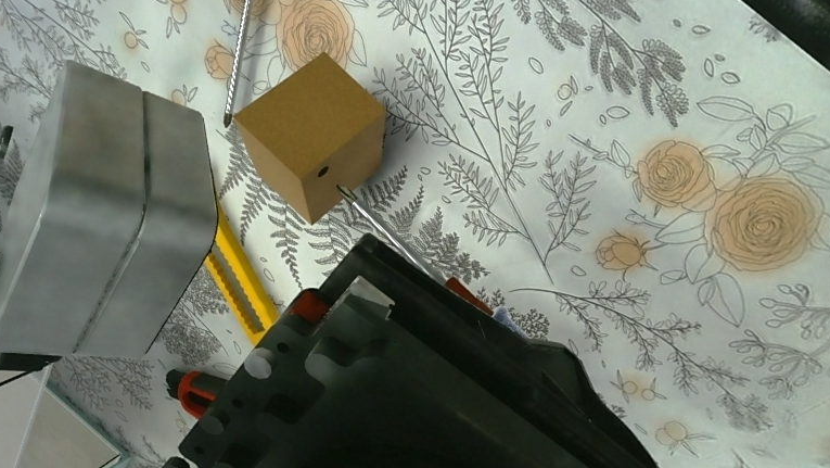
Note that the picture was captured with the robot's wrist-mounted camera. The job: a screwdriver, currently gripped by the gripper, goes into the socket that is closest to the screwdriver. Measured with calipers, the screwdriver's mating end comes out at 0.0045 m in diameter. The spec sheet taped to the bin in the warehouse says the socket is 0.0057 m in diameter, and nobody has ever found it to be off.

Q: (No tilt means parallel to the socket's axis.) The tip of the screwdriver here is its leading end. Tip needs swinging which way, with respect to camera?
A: Away from the camera.
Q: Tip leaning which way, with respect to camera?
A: Toward the camera.
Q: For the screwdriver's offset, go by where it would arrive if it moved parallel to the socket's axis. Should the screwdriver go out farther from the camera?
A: No
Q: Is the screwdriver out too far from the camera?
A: Yes
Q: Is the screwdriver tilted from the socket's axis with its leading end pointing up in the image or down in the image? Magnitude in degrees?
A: 0°
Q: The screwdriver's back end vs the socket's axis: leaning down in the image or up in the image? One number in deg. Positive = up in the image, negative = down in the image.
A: 0
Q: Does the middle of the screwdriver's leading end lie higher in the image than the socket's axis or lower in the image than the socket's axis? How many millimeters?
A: 0.2 mm lower
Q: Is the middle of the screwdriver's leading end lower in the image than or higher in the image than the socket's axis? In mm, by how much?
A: 0.2 mm lower
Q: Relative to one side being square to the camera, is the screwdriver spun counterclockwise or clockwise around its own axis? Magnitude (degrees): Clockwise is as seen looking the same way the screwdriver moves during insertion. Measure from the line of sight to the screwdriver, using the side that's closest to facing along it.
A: Hard to tell from this view: probably between 45° clockwise and 1° clockwise. A closer look or another angle would help.
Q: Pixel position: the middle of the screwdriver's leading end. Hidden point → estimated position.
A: (336, 185)
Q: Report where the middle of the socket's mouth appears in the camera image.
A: (323, 171)
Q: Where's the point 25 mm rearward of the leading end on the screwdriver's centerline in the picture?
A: (383, 228)
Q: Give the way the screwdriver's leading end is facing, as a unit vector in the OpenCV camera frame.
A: [-0.73, -0.68, -0.06]
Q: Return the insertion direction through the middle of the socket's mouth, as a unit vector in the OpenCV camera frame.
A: [-0.73, -0.68, 0.01]
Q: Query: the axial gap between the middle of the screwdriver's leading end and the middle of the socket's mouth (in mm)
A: 6.6
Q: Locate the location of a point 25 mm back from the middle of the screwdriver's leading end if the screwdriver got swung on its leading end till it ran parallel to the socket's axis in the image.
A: (382, 228)
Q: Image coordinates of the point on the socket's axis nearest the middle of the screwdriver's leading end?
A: (335, 183)
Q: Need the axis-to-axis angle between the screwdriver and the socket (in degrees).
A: 4
